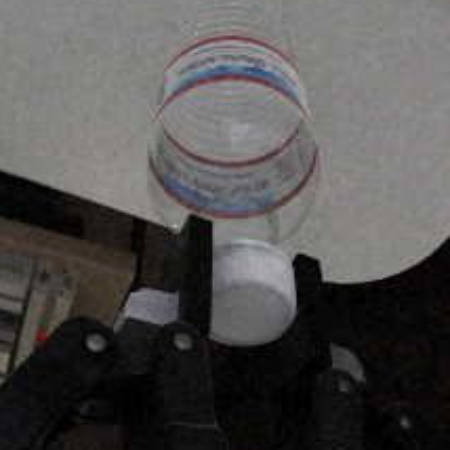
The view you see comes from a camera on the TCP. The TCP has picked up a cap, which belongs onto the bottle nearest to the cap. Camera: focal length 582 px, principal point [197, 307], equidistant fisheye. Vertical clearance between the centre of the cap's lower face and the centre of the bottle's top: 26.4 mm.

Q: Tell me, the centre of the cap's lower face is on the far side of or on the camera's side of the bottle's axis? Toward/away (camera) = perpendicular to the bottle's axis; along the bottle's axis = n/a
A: camera's side
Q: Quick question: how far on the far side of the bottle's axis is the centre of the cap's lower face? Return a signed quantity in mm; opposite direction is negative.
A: -7.1
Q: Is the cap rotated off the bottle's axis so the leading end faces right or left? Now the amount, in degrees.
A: 0.0 degrees
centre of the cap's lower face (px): [242, 275]
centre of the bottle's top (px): [233, 231]
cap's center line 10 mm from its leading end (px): [242, 302]
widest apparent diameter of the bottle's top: 92 px
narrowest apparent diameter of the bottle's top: 68 px
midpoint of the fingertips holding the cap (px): [240, 262]
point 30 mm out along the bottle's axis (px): [234, 302]
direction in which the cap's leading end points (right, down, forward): [0.04, -0.75, 0.66]
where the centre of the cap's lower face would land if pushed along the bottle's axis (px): [240, 213]
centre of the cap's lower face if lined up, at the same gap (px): [234, 292]
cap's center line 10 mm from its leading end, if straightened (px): [242, 302]
